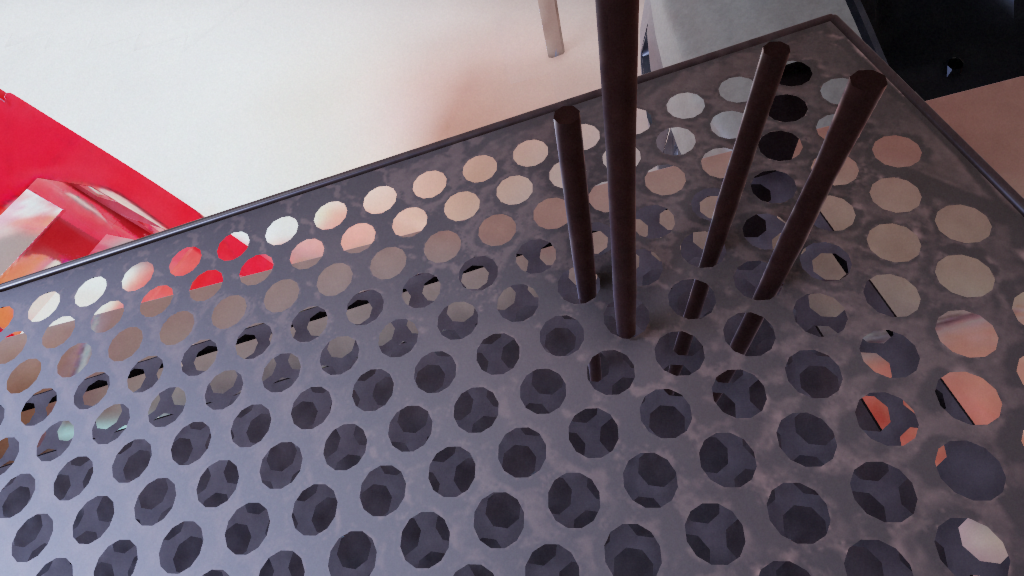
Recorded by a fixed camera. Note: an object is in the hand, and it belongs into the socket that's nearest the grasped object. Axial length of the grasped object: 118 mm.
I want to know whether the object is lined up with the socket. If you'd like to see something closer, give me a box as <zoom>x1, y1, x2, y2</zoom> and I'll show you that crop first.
<zoom>560, 210, 740, 390</zoom>
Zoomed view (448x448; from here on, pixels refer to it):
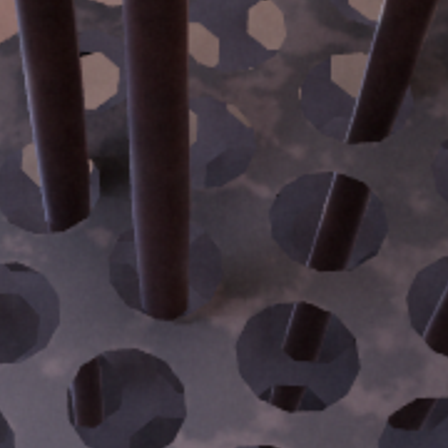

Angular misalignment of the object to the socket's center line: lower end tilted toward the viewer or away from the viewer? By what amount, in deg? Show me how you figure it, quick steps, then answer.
Lower end at [164, 299]
30 mm back along its center line: [161, 58]
If it were straight, that would be at [156, 42]
The difference has a component of 15.4 px toward the viewer
At about 16.2 px/mm, that's 15.4 / 16.2 = 1.0 mm
Its top leans asin(1.0 / 30) = 2° that way, so its lower end points away from the viewer
Answer: Away, 2°

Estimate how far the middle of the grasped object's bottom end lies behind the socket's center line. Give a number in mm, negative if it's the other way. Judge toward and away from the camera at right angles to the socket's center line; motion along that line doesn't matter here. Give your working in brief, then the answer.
Lower end at [164, 299], socket at [164, 267]
Gap along the axis ≈ 1.0 mm
Pushed straight in, it lands at [165, 305]
Its miss has a component of 38.6 px toward the viewer
Scale that way ≈ 12.76 px/mm
Offset = 38.6 / 12.76 = 3.0 mm
Answer: -3.0

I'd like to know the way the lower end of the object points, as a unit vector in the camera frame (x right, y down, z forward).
[0.19, 0.47, 0.86]

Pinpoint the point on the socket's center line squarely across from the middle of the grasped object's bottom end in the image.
[164, 260]
